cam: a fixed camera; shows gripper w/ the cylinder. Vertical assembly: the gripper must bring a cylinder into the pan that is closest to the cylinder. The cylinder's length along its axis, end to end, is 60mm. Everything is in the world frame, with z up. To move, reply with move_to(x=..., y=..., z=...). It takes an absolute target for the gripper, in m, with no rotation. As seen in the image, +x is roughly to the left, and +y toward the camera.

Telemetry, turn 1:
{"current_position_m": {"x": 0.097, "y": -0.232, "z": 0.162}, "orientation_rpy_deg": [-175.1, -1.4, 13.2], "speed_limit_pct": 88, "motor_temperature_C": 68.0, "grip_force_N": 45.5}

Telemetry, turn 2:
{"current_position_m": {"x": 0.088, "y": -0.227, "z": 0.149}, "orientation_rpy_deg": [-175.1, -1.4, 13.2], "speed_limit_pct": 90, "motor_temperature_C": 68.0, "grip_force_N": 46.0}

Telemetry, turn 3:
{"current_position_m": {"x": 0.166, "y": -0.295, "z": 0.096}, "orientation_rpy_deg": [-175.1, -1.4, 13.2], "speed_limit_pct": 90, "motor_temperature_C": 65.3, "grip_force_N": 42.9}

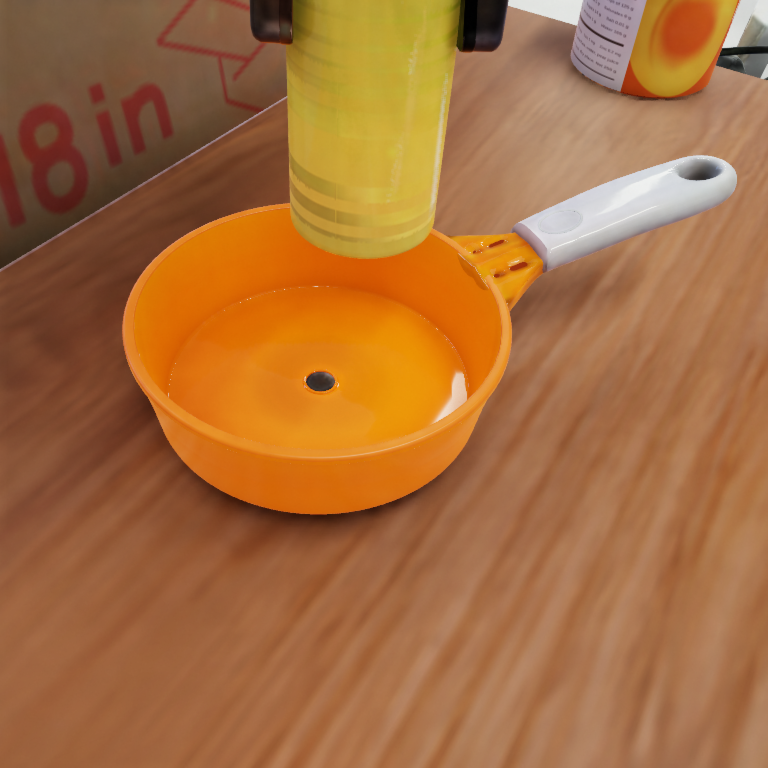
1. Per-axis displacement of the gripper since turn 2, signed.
{"x": 0.078, "y": -0.068, "z": -0.053}

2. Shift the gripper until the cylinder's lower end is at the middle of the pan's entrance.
move_to(x=0.175, y=-0.297, z=0.068)
